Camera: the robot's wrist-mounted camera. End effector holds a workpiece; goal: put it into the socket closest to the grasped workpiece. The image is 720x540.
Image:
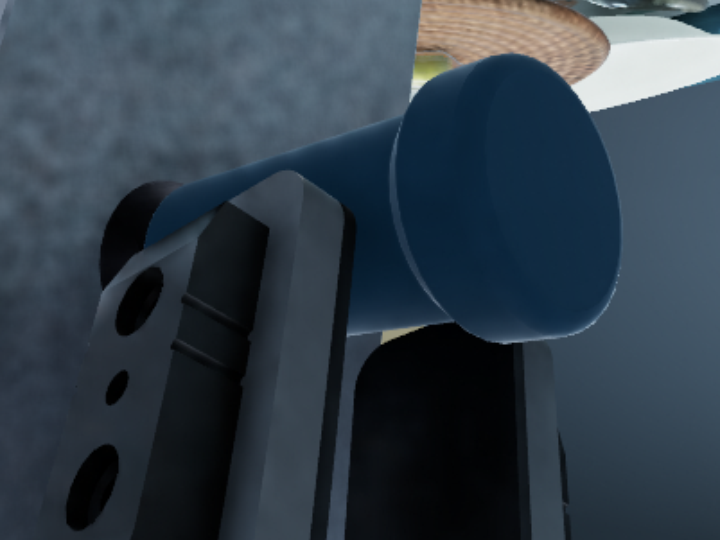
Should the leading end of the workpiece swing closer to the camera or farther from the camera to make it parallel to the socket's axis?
Closer
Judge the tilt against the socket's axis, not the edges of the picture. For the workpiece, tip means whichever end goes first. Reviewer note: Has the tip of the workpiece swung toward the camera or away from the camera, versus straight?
The tip has swung 2° away from the camera.
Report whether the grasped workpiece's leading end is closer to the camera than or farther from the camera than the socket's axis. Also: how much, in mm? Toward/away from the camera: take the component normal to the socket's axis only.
0.3 mm farther
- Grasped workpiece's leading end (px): (211, 266)
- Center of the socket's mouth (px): (172, 268)
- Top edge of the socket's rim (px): (160, 180)
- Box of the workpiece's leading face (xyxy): [142, 182, 273, 353]
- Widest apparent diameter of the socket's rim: 179 px
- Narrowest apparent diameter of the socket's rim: 135 px
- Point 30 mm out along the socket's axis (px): (353, 243)
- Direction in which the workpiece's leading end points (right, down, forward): [-0.69, 0.23, 0.68]
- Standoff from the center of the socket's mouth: 7.0 mm
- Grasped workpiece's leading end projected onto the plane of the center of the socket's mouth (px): (174, 271)
